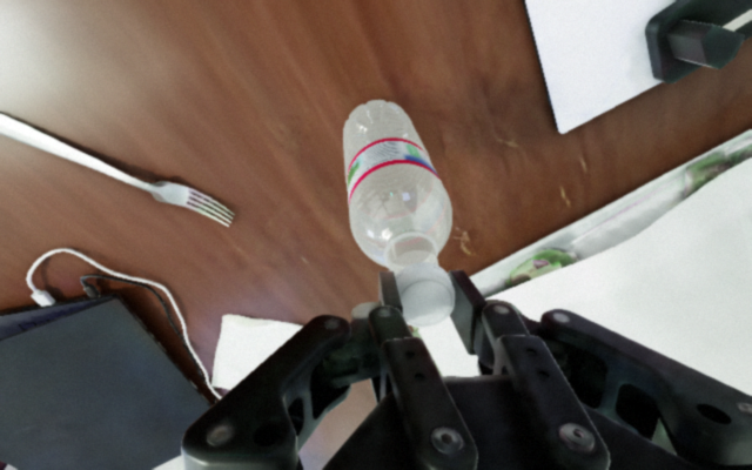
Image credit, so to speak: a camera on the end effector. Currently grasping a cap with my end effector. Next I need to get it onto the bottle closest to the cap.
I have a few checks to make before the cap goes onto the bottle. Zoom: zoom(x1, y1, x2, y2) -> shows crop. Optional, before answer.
zoom(350, 220, 470, 340)
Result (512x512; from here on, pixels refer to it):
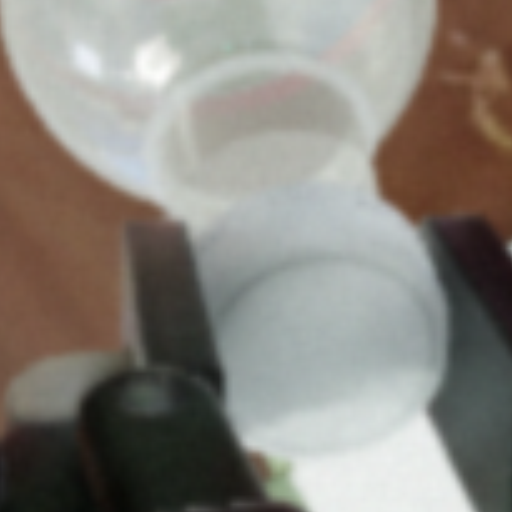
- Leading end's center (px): (302, 297)
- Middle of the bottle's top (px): (276, 208)
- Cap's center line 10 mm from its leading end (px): (318, 347)
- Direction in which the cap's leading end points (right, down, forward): [-0.05, -0.39, 0.92]
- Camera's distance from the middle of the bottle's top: 18.5 cm
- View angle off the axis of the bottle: 43.5°
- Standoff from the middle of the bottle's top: 17 mm
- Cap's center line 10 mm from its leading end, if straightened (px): (321, 365)
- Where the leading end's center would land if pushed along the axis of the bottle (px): (274, 196)
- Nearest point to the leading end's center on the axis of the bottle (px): (304, 309)
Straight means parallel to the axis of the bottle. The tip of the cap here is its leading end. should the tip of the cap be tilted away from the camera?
no
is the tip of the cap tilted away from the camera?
yes
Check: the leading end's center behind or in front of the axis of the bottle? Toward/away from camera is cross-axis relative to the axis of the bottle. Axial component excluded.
In front
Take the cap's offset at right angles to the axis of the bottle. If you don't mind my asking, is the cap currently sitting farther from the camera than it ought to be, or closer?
closer
